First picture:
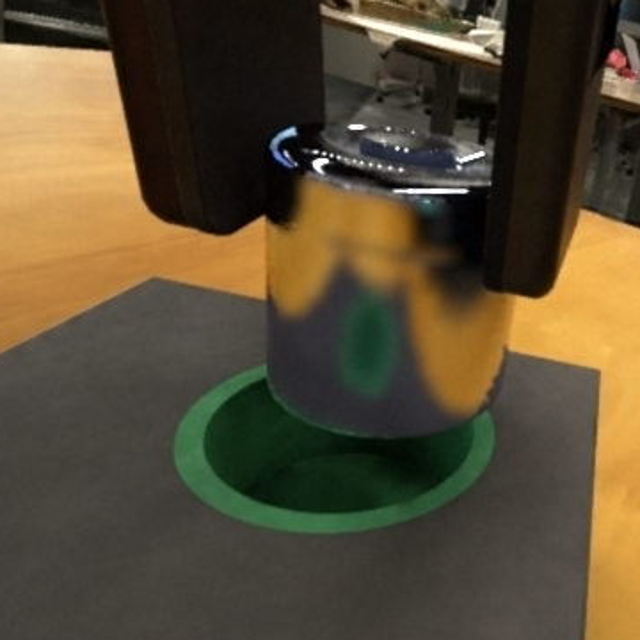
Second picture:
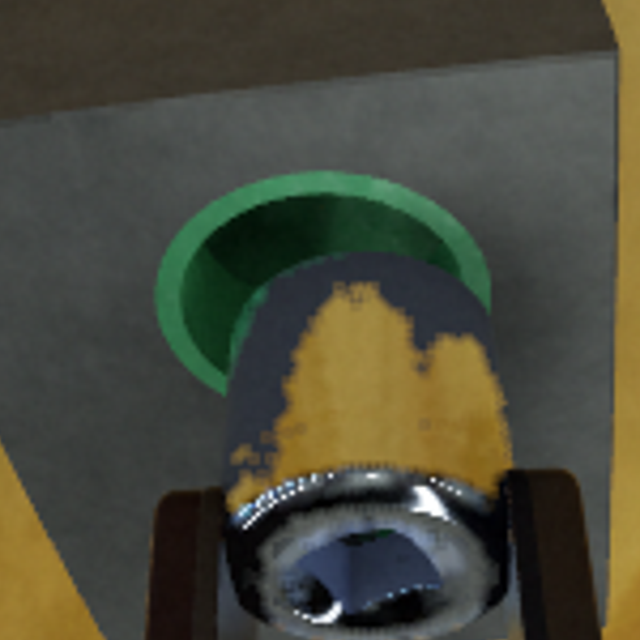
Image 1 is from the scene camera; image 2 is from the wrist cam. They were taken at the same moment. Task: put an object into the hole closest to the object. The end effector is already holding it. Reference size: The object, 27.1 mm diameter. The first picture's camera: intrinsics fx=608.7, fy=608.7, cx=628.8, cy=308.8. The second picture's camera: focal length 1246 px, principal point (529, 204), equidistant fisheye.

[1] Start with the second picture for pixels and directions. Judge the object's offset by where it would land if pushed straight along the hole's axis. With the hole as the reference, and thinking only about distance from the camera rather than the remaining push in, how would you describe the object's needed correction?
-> Further from the camera
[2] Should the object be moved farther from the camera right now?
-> Yes
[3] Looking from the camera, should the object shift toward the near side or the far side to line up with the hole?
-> Far side
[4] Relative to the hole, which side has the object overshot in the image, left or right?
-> Right
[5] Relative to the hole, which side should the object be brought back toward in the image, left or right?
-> Left
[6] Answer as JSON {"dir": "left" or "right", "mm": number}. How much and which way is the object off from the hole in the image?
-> {"dir": "right", "mm": 4.1}
